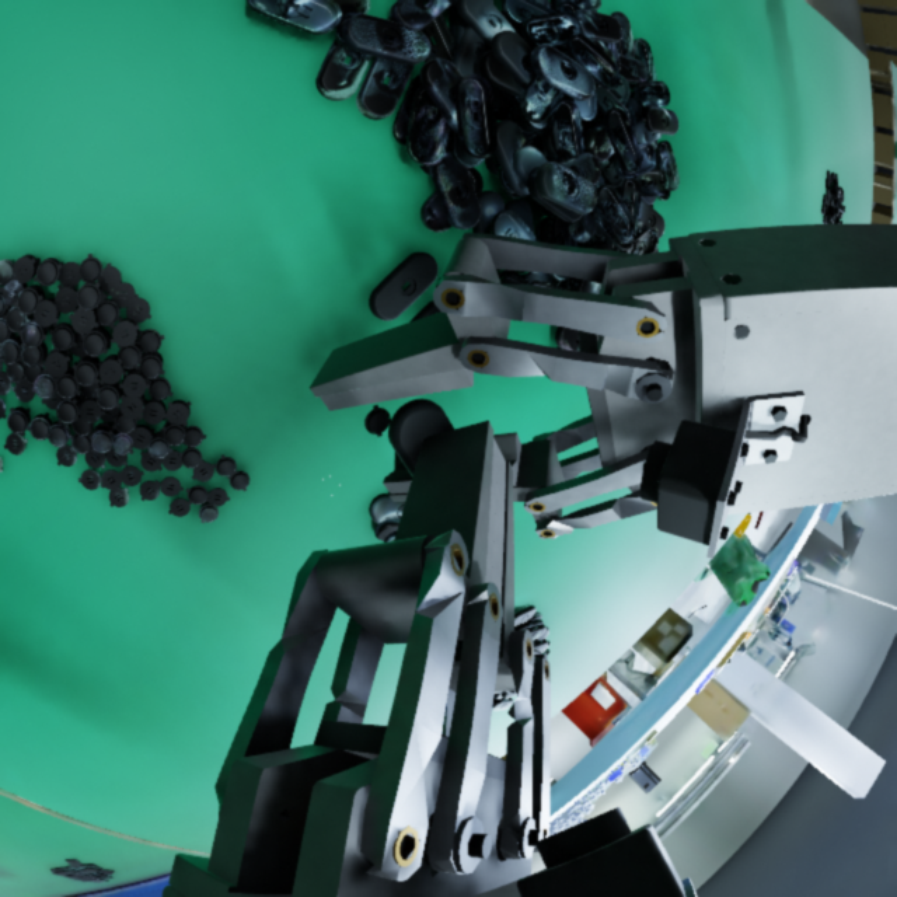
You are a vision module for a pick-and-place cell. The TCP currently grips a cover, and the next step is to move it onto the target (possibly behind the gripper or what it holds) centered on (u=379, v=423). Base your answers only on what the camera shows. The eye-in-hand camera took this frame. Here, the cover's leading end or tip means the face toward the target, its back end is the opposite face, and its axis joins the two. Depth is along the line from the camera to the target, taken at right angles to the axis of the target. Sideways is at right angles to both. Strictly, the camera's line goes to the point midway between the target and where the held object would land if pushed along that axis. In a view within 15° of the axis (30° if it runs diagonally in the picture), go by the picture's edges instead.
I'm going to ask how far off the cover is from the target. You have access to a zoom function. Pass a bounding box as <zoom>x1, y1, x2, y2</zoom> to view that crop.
<zoom>340, 370, 490, 520</zoom>
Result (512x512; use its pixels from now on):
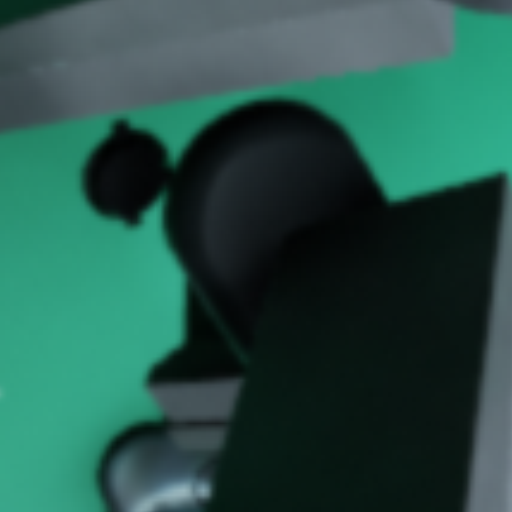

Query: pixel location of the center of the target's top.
[134, 181]

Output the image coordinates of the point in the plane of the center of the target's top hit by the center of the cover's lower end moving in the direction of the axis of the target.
[165, 160]

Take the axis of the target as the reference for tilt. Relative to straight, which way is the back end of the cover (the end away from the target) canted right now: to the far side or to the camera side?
Camera side

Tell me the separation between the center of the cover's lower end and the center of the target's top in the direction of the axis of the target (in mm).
34.8 mm

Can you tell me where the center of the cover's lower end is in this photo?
[315, 287]

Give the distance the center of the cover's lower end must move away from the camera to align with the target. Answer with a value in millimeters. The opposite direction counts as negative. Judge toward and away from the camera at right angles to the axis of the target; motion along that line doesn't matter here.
-1.5

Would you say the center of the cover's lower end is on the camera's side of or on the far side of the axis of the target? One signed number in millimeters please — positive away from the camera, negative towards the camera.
1.5

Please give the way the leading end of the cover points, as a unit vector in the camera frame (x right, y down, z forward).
[-0.49, -0.38, 0.78]

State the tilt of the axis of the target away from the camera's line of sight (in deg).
35°

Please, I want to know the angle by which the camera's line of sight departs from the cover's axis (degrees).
37°

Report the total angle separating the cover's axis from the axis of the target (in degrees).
5°

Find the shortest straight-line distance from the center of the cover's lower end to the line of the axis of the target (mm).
4.6 mm
